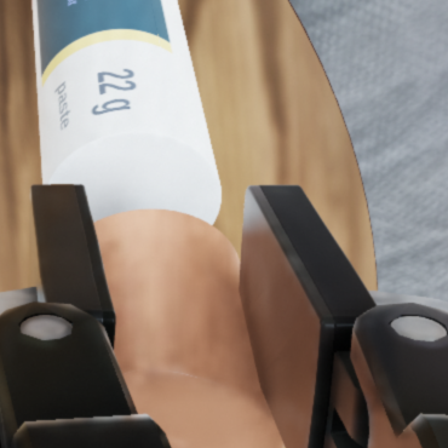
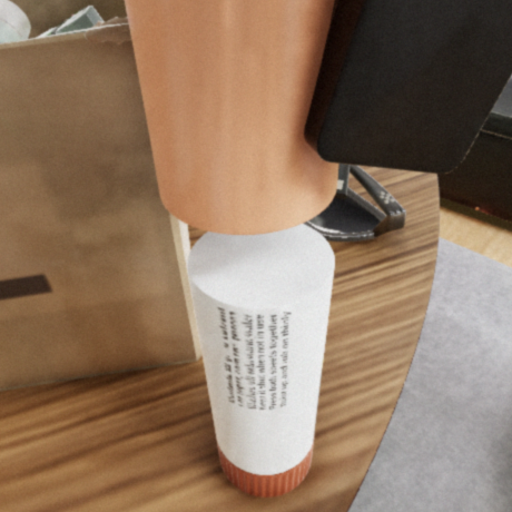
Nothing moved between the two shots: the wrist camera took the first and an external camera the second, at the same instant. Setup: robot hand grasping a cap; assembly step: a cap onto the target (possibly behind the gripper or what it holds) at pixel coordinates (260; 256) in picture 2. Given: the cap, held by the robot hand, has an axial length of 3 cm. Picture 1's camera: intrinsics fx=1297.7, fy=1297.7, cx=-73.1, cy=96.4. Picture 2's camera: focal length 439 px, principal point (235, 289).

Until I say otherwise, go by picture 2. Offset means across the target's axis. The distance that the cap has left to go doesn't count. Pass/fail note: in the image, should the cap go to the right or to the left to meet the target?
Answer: To the right
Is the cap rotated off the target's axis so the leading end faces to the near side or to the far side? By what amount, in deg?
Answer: 1 deg to the far side
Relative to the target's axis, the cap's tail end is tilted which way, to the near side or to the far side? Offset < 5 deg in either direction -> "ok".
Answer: ok
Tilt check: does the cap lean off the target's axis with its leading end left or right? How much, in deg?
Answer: 0 deg
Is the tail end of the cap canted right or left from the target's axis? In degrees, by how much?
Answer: 0 deg
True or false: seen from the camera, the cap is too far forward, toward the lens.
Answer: True
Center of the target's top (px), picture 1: (132, 202)
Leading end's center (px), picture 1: (143, 281)
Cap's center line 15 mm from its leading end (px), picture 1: (156, 359)
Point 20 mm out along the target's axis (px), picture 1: (145, 295)
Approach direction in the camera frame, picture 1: [0.04, -0.58, 0.82]
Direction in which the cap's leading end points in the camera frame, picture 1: [0.02, -0.57, 0.82]
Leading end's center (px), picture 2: (247, 183)
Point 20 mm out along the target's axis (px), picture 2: (257, 152)
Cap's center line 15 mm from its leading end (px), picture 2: (243, 84)
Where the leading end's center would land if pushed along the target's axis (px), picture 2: (251, 259)
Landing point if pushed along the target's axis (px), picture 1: (133, 212)
